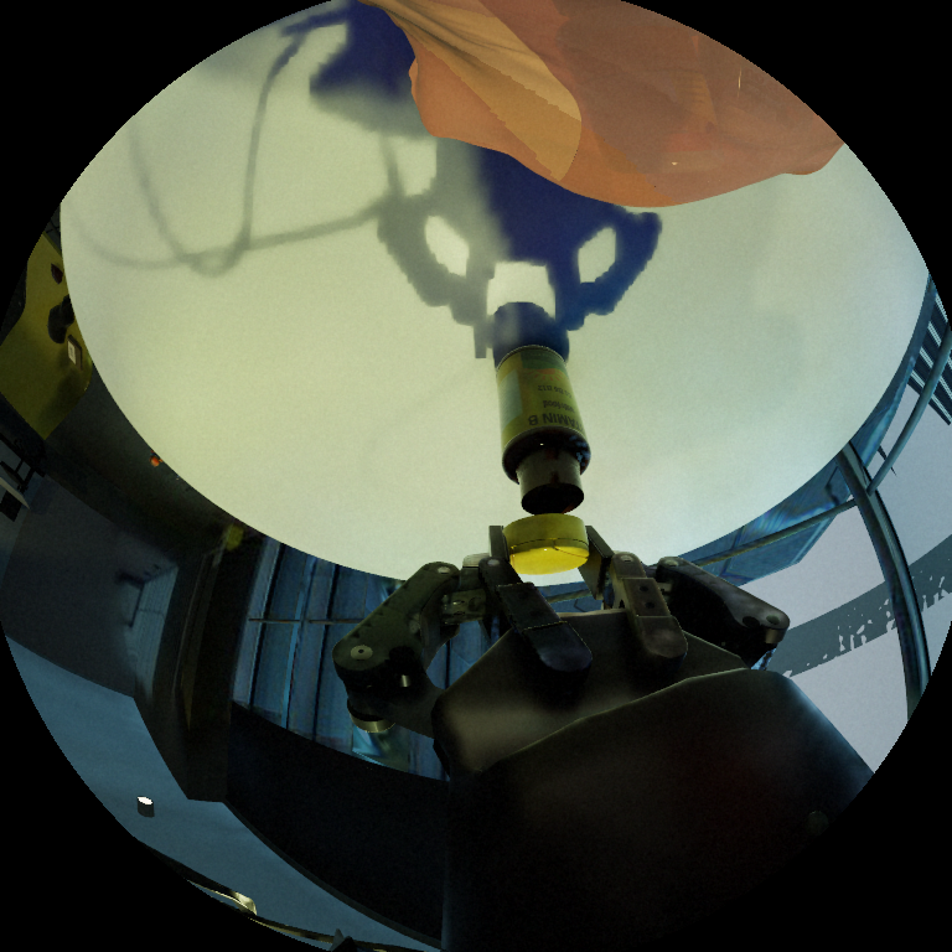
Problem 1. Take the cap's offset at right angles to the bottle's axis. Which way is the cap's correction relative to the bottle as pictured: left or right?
Right
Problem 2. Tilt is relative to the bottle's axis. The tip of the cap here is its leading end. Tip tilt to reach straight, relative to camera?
5° away from the camera.
